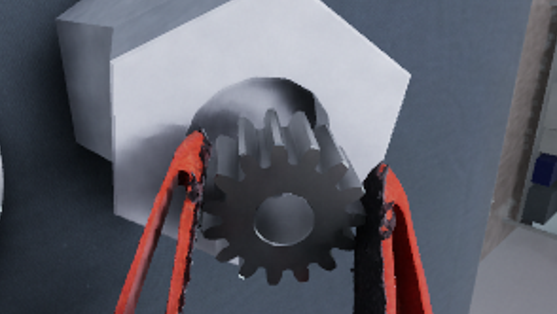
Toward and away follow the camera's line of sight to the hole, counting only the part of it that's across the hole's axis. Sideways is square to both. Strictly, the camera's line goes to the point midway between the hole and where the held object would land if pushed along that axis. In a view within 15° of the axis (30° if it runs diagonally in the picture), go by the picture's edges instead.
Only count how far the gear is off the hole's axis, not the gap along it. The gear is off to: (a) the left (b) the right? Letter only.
b
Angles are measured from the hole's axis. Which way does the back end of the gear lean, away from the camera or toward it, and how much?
Toward the camera, 10 degrees.
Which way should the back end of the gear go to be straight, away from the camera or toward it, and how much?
Away from the camera, 10 degrees.
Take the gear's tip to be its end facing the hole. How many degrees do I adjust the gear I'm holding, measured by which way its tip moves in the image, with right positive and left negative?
-6°
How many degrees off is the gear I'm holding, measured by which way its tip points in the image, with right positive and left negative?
6°
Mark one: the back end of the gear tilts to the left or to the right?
left
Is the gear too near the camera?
No
